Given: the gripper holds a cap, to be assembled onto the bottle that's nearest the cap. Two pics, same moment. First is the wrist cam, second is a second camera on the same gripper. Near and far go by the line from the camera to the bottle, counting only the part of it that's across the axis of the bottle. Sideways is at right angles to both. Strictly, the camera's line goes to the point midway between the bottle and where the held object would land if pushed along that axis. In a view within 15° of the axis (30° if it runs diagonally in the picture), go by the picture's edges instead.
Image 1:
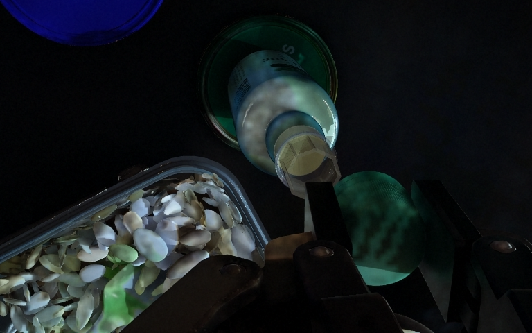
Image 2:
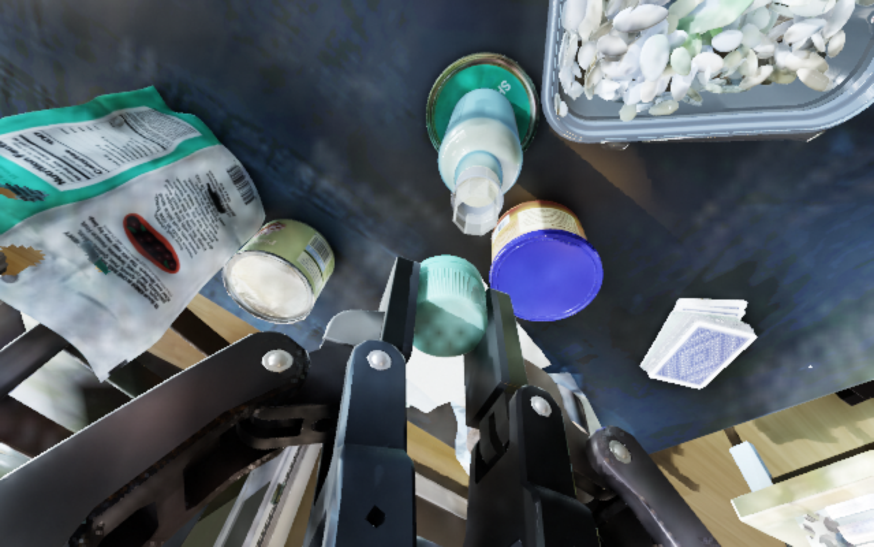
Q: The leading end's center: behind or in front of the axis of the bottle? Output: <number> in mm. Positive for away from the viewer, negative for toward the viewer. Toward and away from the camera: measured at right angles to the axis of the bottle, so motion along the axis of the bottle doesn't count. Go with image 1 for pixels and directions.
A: -1.6

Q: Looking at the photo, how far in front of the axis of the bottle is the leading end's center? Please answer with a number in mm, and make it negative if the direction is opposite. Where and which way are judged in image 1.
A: 1.6

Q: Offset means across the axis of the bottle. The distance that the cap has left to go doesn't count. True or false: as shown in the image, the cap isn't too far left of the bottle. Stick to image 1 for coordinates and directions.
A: True

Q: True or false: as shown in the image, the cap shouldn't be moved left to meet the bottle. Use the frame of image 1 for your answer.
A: False
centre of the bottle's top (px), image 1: [313, 175]
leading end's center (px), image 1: [366, 210]
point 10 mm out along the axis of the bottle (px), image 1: [318, 185]
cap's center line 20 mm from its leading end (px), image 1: [379, 244]
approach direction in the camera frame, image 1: [-0.11, -0.32, 0.94]
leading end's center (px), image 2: [445, 286]
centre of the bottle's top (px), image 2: [475, 215]
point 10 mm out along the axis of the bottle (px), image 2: [475, 226]
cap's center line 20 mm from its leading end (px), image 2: [445, 327]
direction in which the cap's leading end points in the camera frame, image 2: [0.03, -0.58, 0.81]
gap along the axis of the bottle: 47.4 mm
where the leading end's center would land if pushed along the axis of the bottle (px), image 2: [456, 220]
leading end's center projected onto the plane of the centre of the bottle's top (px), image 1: [331, 159]

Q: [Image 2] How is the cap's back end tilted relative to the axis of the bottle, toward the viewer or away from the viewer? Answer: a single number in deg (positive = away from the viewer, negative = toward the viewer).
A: -0.7

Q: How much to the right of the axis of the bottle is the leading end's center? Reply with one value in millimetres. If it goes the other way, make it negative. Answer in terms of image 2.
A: -8.2

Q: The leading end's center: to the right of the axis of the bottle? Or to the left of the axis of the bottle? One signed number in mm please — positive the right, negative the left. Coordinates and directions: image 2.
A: -8.2
